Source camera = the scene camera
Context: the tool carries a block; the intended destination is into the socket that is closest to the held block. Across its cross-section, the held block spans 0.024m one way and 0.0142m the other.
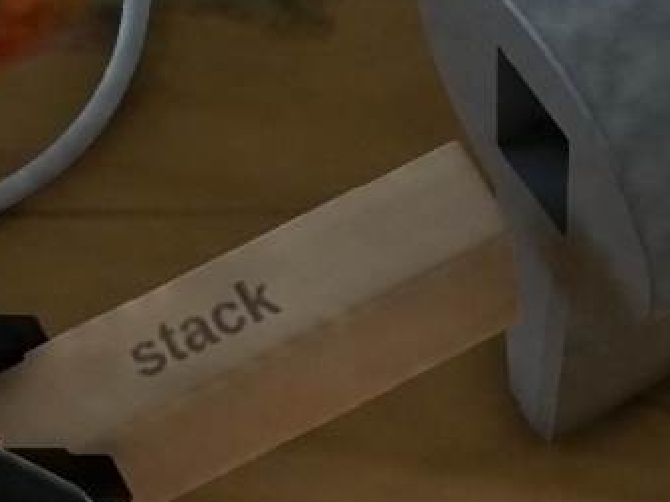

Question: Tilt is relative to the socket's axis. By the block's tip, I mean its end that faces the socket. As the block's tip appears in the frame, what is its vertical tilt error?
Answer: Tip tilted down
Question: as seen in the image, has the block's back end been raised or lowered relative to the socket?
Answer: it's been raised.
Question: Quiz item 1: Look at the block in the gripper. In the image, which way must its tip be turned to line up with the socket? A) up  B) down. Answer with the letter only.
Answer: A
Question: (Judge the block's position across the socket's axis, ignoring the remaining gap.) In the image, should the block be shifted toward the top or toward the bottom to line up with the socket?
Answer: Toward the top
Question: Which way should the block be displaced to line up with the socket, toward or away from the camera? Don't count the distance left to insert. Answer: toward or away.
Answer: toward
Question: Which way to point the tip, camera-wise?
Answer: Away from the camera.
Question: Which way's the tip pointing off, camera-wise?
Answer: Toward the camera.
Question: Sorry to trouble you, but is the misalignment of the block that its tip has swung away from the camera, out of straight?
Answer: No
